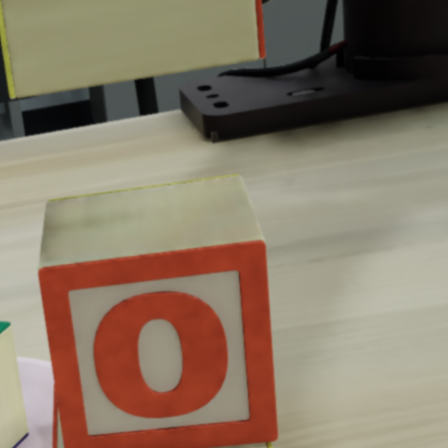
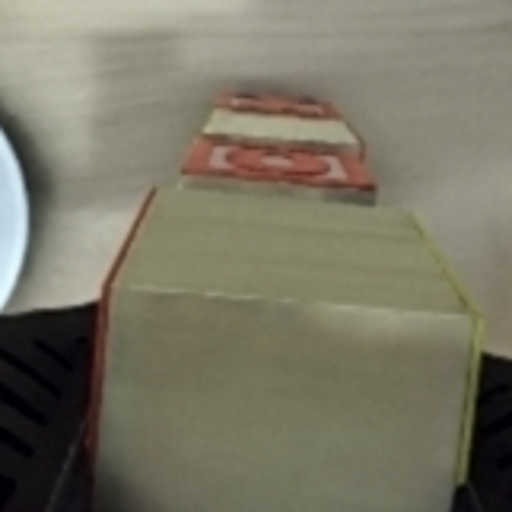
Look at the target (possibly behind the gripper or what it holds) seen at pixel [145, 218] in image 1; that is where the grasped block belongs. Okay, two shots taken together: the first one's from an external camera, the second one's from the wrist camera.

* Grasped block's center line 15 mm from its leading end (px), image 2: [272, 386]
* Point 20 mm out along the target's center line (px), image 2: [272, 337]
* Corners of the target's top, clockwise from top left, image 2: [180, 167], [379, 185], [359, 391], [160, 373]
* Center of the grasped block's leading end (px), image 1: [133, 61]
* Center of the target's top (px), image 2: [270, 279]
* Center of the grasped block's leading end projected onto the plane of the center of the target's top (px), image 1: [150, 224]
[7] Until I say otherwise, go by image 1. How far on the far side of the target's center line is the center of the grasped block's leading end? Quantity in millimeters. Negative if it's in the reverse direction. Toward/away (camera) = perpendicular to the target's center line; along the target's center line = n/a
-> -3.1
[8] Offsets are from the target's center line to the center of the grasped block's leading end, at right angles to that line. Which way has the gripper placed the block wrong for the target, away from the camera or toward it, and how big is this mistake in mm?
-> Toward the camera, 3.1 mm.
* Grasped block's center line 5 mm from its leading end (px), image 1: [128, 21]
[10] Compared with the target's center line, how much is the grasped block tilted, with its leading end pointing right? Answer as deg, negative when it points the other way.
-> 0
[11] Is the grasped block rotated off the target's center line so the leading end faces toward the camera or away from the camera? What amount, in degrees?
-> Toward, 3°
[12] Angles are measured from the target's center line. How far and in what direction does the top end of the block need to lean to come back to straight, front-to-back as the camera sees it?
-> 3° toward the camera
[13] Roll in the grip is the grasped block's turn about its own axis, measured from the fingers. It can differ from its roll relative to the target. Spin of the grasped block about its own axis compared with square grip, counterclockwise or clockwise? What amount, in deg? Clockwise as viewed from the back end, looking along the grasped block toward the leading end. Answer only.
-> 0°
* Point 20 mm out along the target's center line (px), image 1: [129, 74]
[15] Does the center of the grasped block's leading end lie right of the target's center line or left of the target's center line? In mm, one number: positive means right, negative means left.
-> +0.6
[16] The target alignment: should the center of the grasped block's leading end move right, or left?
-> Left
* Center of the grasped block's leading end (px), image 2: [269, 318]
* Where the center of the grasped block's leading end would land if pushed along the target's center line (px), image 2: [267, 258]
